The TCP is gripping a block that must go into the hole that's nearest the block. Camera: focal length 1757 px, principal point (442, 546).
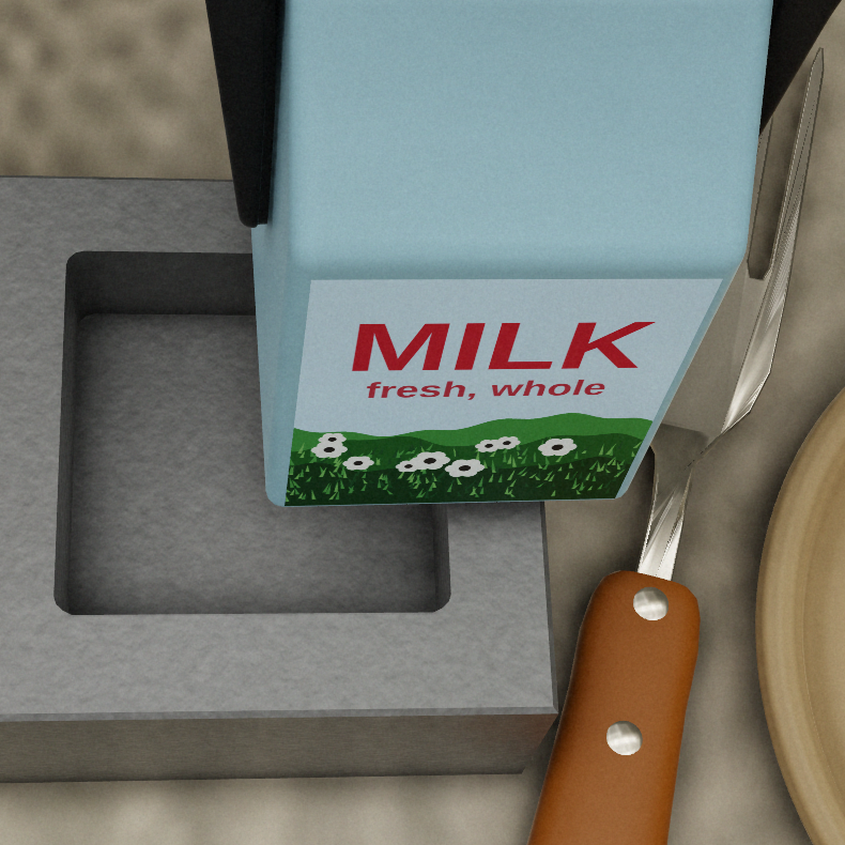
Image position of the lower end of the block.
(432, 345)
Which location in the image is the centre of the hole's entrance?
(254, 426)
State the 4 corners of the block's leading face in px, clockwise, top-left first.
(249, 195), (580, 197), (626, 503), (267, 511)
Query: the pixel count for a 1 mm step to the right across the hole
7.7
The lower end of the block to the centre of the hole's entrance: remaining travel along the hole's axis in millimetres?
3.0 mm
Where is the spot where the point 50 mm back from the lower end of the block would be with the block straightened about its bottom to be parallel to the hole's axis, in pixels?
(478, 128)
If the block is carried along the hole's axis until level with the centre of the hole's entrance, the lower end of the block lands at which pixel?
(430, 355)
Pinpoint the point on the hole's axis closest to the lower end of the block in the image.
(254, 416)
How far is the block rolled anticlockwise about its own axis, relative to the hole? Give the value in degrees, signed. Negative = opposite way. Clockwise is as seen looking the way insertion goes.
2
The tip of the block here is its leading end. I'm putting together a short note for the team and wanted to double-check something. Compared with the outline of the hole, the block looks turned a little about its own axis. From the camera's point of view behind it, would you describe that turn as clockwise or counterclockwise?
Counterclockwise
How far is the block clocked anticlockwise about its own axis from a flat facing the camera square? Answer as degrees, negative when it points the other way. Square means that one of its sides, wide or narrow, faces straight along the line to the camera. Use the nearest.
17
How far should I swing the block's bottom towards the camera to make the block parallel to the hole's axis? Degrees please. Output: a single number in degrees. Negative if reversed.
-5
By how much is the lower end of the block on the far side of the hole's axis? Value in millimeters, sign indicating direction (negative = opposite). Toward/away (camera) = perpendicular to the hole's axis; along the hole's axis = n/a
13.4
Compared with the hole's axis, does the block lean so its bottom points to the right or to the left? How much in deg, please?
Left, 1°
